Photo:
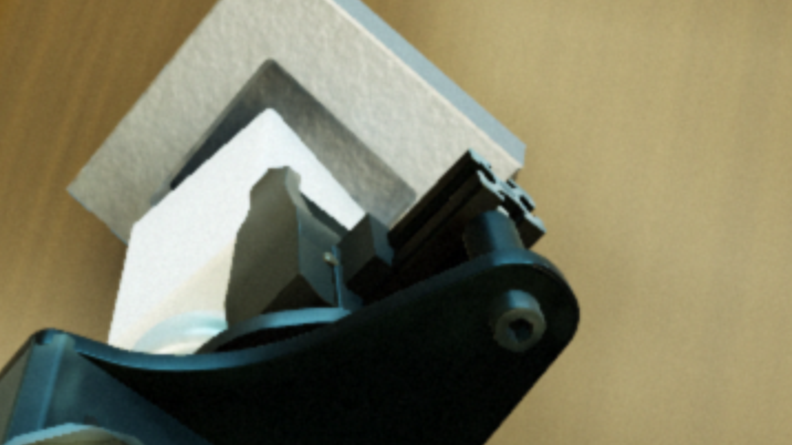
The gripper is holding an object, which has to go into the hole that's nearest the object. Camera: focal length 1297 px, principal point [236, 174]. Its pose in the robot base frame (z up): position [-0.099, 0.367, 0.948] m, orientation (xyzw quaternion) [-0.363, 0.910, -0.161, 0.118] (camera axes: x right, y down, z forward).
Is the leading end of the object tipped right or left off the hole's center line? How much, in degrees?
left, 9 deg
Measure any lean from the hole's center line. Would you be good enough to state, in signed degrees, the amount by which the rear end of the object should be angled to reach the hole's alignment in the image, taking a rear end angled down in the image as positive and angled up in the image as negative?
-5°
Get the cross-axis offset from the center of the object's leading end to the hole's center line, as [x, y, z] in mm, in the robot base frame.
[1.6, -5.2, 3.7]
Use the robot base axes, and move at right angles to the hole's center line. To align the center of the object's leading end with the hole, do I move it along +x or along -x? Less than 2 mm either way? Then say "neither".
neither
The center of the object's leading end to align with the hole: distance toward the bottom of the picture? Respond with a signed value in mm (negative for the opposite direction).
-6
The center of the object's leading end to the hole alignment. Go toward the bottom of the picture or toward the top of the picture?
up
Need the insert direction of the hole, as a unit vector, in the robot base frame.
[0.28, -0.50, -0.82]
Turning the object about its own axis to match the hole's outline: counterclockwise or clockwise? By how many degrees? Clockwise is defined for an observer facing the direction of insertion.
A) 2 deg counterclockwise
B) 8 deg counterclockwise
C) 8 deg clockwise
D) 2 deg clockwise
B
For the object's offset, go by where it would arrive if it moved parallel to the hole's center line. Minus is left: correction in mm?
2 mm
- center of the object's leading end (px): [262, 236]
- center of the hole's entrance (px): [279, 198]
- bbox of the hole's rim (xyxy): [143, 55, 423, 336]
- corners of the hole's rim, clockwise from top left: [268, 55], [423, 192], [290, 336], [143, 205]
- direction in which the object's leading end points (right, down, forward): [0.08, -0.30, 0.95]
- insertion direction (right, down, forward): [0.23, -0.21, 0.95]
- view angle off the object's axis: 21 deg
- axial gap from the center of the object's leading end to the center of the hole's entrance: 5 mm
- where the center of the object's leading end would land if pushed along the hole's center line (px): [267, 230]
